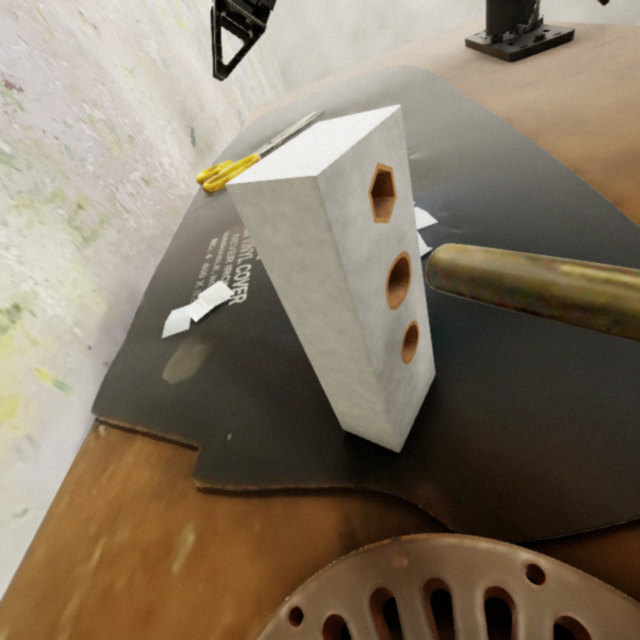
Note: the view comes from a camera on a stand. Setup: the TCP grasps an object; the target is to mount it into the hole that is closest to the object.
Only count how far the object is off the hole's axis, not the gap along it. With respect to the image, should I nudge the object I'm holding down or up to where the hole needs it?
down
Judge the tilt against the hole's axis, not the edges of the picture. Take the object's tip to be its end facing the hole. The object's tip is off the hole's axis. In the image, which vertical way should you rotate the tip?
Down
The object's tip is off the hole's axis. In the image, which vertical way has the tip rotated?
Up
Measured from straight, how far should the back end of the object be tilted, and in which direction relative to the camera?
6.6°, away from the camera
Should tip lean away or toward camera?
toward
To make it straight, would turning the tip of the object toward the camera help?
Yes
